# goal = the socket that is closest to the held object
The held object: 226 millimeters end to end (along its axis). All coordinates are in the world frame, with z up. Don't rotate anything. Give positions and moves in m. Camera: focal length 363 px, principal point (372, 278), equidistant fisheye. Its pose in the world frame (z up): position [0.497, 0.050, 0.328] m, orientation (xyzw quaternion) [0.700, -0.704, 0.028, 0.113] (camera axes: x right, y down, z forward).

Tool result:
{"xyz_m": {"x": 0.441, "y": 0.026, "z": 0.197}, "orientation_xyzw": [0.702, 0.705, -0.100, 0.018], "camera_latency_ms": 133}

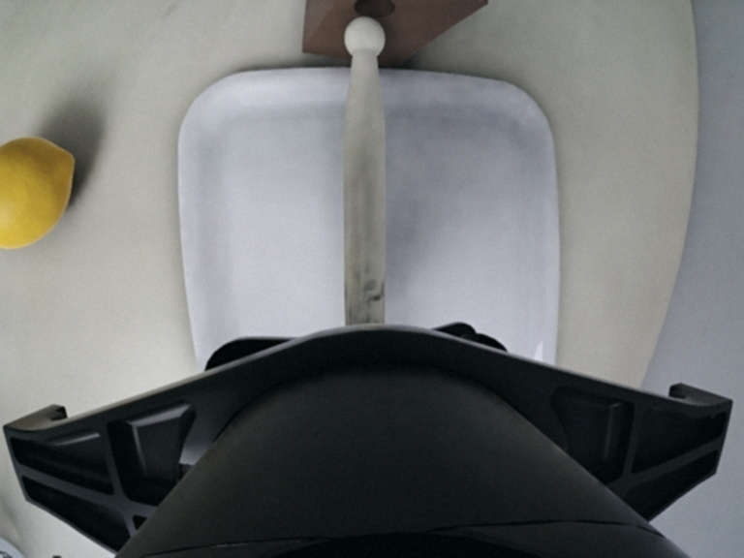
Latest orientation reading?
[0.702, 0.705, -0.100, 0.018]
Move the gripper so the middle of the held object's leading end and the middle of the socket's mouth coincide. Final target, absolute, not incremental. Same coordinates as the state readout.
{"x": 0.444, "y": 0.023, "z": 0.202}
